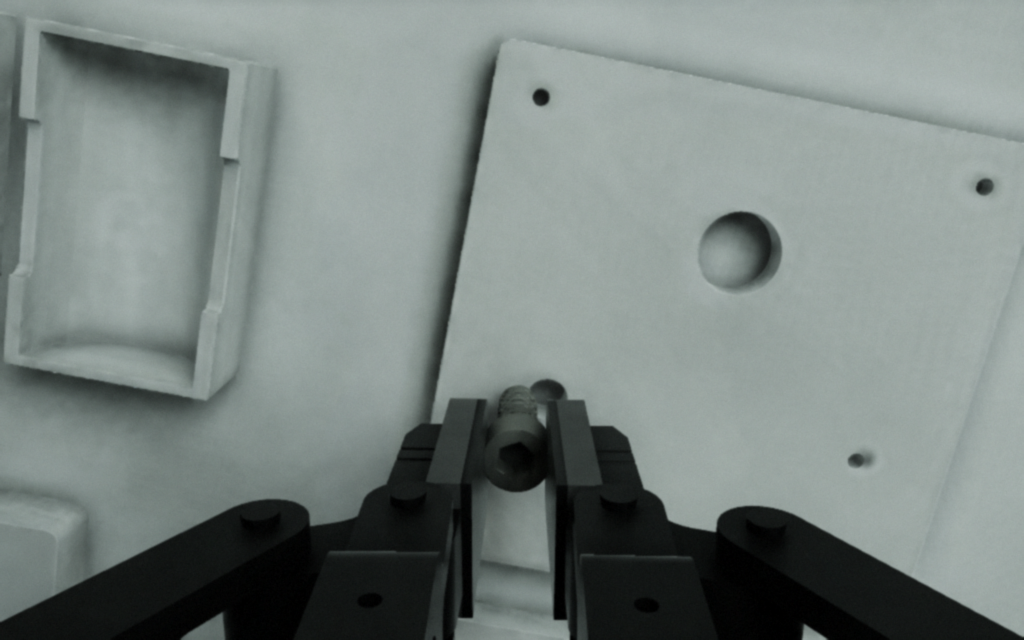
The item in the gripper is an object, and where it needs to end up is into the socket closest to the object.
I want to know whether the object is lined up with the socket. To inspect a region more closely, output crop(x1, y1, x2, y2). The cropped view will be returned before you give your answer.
crop(410, 320, 590, 500)
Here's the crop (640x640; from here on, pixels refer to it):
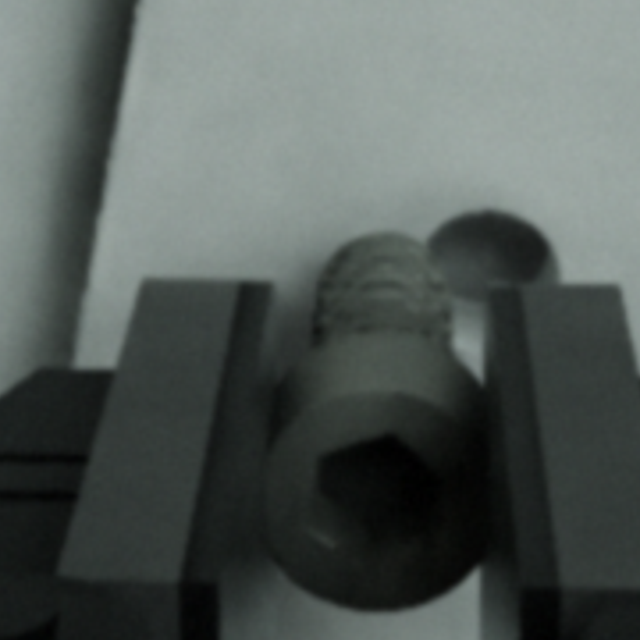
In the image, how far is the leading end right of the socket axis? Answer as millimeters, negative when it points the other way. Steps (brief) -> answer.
Leading end at (384, 295), socket at (486, 282)
Gap along the axis ≈ 3.2 mm
Pushed straight in, it lands at (384, 278)
Its miss has a component of 101.1 px left
Scale that way ≈ 16.85 px/mm
Offset = 101.1 / 16.85 = 6.0 mm
Answer: -6.0
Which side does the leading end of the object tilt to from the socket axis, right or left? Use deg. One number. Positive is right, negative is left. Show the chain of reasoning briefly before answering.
Leading end at (384, 295)
20 mm back along its center line: (379, 438)
If it were straight, that would be at (384, 419)
The difference has a component of 5.6 px left
At about 19.22 px/mm, that's 5.6 / 19.22 = 0.3 mm
Its tail end leans asin(0.3 / 20) = 1° that way, so its leading end points right
Answer: 1
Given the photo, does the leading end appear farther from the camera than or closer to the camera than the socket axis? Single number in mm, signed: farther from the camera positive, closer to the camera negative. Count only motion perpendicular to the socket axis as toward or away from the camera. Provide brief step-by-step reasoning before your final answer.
Leading end at (384, 295), socket at (486, 282)
Gap along the axis ≈ 3.2 mm
Pushed straight in, it lands at (384, 278)
Its miss has a component of 9.0 px closer to the camera
Scale that way ≈ 16.06 px/mm
Offset = 9.0 / 16.06 = 0.6 mm
Answer: -0.6
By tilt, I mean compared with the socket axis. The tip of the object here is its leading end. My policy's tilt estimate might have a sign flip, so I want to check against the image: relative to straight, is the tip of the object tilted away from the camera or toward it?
The tip is tilted toward the camera.
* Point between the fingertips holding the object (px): (378, 513)
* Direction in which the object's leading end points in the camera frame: [0.02, -0.28, 0.96]
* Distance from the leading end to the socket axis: 6.0 mm
